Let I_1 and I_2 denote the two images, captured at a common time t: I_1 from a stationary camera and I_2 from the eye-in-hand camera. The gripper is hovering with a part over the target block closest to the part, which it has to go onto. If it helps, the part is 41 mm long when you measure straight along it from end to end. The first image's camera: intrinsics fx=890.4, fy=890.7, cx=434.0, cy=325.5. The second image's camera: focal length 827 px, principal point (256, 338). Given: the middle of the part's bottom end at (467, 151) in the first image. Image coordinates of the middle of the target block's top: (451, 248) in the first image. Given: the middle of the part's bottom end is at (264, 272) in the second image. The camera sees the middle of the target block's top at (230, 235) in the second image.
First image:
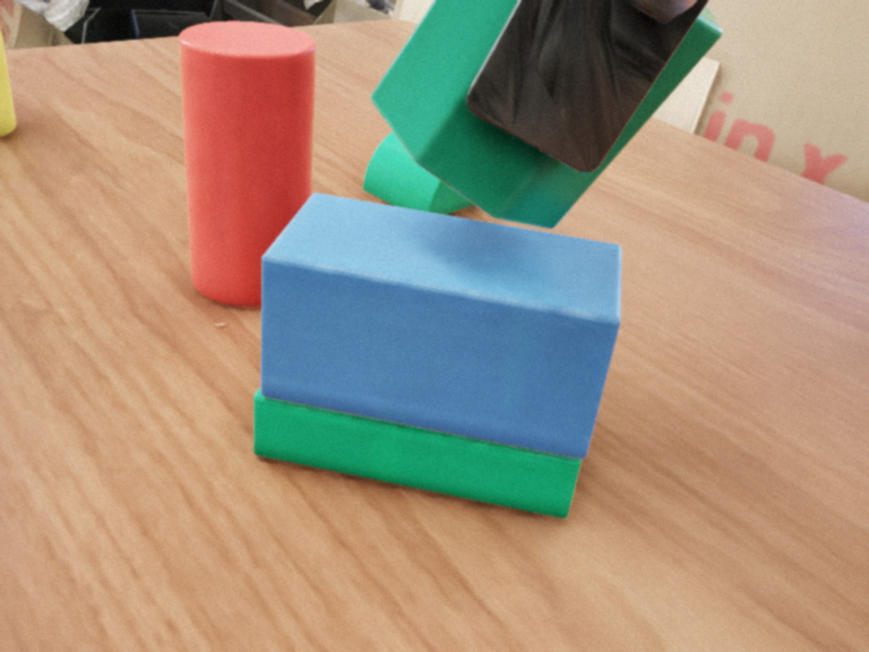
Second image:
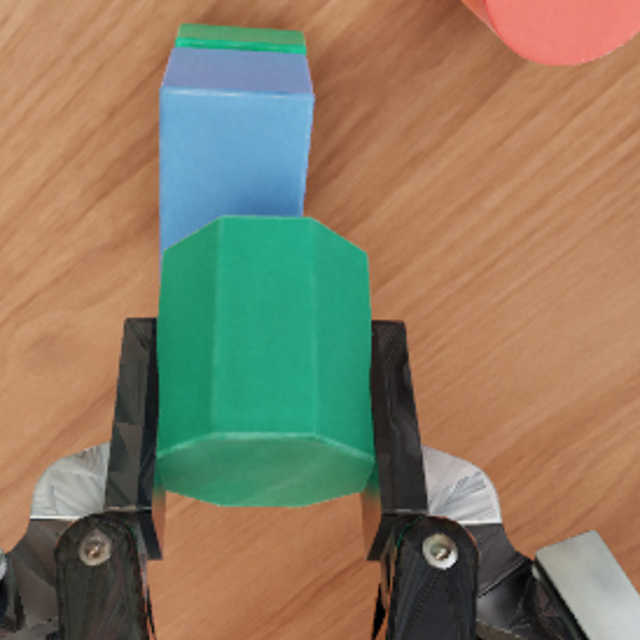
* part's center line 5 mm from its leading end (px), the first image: (484, 128)
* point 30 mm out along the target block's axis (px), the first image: (471, 77)
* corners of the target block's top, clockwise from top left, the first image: (312, 189), (624, 242), (622, 320), (257, 255)
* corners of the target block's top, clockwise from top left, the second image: (158, 85), (316, 95), (289, 357), (159, 351)
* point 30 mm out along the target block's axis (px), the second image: (226, 310)
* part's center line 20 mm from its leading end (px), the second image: (264, 366)
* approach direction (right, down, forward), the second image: [0.00, -0.55, 0.84]
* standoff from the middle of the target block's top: 15 mm
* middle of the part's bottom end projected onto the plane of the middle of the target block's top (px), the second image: (263, 236)
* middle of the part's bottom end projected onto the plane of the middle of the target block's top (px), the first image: (457, 232)
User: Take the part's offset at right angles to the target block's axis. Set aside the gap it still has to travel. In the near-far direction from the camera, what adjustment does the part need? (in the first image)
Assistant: Move it nearer the camera.
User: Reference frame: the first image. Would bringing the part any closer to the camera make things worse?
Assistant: No
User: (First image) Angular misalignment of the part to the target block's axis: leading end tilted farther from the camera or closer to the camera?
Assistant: farther
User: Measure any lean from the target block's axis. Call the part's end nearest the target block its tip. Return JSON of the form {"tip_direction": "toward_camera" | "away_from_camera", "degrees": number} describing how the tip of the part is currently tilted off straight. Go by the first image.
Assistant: {"tip_direction": "away_from_camera", "degrees": 2}
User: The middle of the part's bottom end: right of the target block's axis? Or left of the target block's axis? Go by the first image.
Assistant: right
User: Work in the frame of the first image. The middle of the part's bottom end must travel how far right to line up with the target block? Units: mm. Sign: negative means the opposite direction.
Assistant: -1
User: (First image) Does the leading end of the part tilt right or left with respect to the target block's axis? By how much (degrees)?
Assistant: 29° left
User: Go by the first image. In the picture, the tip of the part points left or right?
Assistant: left
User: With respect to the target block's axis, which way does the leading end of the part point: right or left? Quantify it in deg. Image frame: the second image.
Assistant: 0°
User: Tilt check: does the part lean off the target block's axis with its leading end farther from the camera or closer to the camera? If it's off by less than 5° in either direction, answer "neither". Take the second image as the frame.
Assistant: closer
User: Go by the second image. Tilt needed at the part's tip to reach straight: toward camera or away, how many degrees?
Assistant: Away, 29°
